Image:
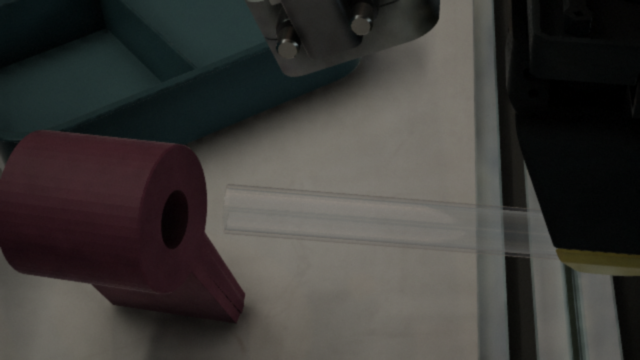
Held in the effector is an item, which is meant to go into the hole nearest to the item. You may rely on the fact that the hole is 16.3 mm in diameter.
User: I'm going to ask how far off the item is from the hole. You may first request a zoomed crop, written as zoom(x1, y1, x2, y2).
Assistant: zoom(120, 40, 390, 310)
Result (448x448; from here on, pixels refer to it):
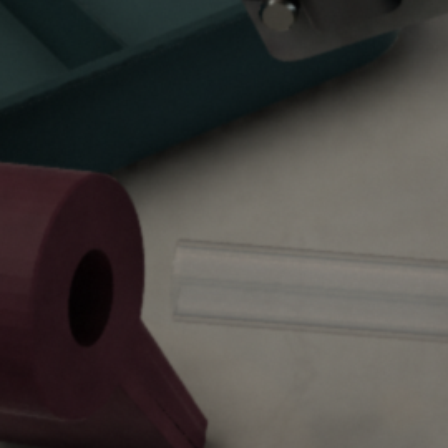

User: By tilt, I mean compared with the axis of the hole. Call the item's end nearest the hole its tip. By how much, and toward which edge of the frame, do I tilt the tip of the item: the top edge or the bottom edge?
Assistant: 2° toward the top edge

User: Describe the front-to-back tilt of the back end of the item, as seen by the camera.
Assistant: Leaning away from the camera

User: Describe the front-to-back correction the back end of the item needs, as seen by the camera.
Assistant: Leaning toward the camera

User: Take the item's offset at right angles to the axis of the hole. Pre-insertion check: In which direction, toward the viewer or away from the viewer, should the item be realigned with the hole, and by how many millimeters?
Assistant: Toward the viewer, 6 mm

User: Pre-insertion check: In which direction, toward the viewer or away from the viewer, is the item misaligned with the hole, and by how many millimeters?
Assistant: Away from the viewer, 6 mm
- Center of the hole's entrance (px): [91, 297]
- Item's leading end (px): [175, 280]
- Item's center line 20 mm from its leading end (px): [296, 289]
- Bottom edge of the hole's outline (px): [85, 347]
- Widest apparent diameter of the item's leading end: 83 px
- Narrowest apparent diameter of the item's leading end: 10 px
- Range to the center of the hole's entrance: 39.0 cm
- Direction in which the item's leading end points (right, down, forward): [-1.00, -0.08, 0.06]
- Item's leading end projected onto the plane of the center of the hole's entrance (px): [110, 272]
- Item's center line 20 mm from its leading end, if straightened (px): [287, 293]
